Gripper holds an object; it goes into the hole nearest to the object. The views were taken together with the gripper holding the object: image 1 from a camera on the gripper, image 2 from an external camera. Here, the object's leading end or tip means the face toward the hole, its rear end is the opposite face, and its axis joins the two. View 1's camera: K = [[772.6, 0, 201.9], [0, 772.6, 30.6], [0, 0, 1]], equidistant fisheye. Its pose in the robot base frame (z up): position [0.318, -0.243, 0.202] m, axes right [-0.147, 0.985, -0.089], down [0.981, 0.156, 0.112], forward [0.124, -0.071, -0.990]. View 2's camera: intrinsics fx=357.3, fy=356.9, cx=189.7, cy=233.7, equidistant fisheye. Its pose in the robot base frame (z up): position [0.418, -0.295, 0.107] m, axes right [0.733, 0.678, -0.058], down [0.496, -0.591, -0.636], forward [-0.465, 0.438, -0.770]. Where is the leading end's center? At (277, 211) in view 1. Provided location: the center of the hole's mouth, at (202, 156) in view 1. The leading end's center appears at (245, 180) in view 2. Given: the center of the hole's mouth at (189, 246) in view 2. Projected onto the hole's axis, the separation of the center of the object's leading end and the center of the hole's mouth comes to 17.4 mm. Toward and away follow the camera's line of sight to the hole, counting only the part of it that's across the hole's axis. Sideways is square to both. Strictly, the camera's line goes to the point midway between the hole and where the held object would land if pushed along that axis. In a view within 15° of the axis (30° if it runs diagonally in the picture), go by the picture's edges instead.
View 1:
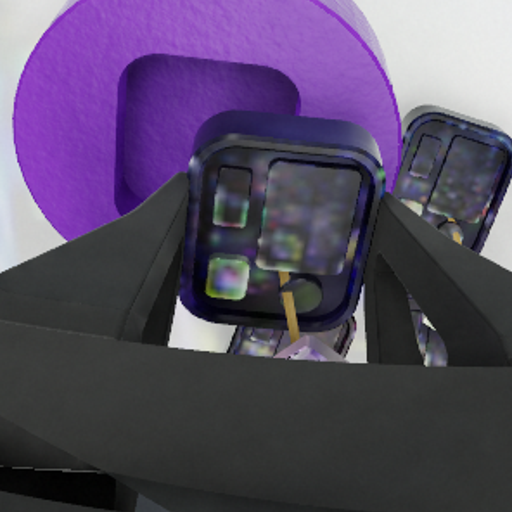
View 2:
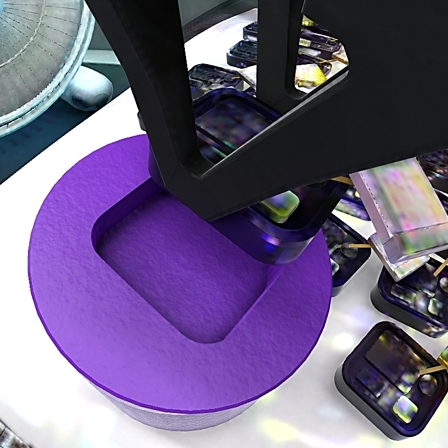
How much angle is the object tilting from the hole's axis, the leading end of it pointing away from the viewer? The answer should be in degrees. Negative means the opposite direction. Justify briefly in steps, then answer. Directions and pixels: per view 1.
Leading end at (277, 211)
20 mm back along its center line: (277, 265)
If it were straight, that would be at (275, 269)
The difference has a component of 4.7 px toward the viewer
At about 3.76 px/mm, that's 4.7 / 3.76 = 1.3 mm
Its rear end leans asin(1.3 / 20) = 4° that way, so its leading end points away from the viewer
Answer: +4

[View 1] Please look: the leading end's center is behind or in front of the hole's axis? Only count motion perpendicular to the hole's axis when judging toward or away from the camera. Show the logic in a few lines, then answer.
View 1: leading end at (277, 211), hole at (202, 156)
View 2: leading end at (245, 180), hole at (189, 246)
Let g be the gap along the axis, d the offset away from view 1's camera, and s the offset to the right in view 1
s ≈ 18.4 mm
In view 1 it looks 9.3 mm out along the axis: 0.54 g + 0.84 d - 0.08 s = 9.3
In view 2 it looks 23.0 mm out along the axis: 0.49 g - 0.32 d + 0.81 s = 23.0
Solving: g = 17.5 mm, d = 1.6 mm
Answer: Behind

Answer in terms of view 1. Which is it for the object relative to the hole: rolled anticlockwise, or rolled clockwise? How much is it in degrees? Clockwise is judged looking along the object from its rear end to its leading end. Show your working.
Across its leading end, its midline runs from (187, 201) to (365, 219)
Matched to the hole, that would run from (187, 201) to (365, 219)
So it's rolled about 0°
Answer: 0°
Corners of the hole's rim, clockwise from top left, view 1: (119, 48), (306, 70), (277, 248), (113, 228)
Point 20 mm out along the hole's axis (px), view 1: (194, 204)
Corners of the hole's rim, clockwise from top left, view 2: (77, 233), (174, 159), (293, 257), (210, 359)
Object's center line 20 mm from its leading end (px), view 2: (266, 127)
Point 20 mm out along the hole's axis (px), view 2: (204, 209)
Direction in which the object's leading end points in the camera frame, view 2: [-0.14, 0.53, 0.84]
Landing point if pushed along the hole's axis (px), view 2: (229, 213)
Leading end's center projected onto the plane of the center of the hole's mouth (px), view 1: (278, 168)

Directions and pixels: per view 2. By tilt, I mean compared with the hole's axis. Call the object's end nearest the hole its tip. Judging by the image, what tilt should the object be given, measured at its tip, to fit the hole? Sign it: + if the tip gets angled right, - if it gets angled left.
-3°

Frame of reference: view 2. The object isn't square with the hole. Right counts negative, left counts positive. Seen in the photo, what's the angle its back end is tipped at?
3°
